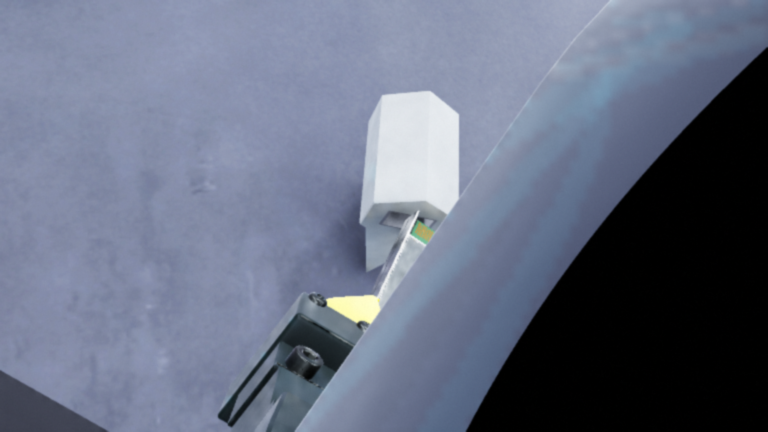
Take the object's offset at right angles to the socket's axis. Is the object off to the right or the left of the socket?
It's off to the right.
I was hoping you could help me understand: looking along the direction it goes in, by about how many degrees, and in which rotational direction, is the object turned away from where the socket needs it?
7° clockwise
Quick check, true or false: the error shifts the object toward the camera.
True
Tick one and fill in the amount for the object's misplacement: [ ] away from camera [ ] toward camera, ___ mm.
Toward camera, 6 mm
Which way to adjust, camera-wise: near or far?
Far.
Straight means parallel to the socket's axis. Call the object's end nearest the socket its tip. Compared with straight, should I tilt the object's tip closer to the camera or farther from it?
Closer to the camera.
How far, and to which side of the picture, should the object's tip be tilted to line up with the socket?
18° to the left
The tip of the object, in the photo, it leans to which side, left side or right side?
right
